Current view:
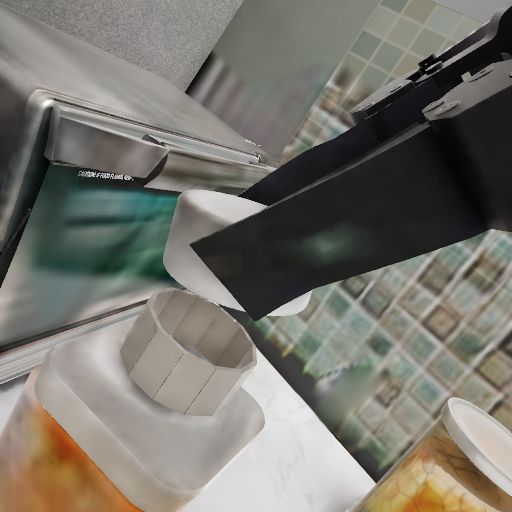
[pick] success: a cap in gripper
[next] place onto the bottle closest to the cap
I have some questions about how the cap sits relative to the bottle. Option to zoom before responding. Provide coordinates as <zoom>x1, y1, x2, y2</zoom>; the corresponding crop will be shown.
<zoom>90, 180, 340, 430</zoom>
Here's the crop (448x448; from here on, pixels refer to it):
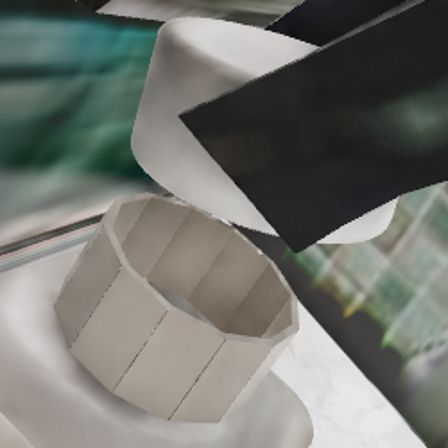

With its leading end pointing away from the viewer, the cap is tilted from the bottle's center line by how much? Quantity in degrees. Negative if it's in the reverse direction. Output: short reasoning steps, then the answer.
If it were straight, the cap would be seen about 70° from end-on
It's seen about 71° from end-on
Its upper end leans 71 - 70 = 1° away from the viewer, so its leading end points toward the viewer
Answer: -1

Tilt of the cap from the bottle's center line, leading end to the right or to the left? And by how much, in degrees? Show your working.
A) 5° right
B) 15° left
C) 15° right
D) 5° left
Leading end at [260, 182]
10 mm back along its center line: [279, 125]
If it were straight, that would be at [294, 132]
The difference has a component of 16.6 px to the left
At about 6.44 px/mm, that's 16.6 / 6.44 = 2.6 mm
Its upper end leans asin(2.6 / 10) = 15° that way, so its leading end points to the right
Answer: C
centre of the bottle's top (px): [206, 264]
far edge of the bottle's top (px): [232, 226]
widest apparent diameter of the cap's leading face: 269 px
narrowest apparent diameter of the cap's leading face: 89 px
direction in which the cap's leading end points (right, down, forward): [-0.31, 0.91, 0.27]
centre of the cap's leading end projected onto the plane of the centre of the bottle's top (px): [205, 263]
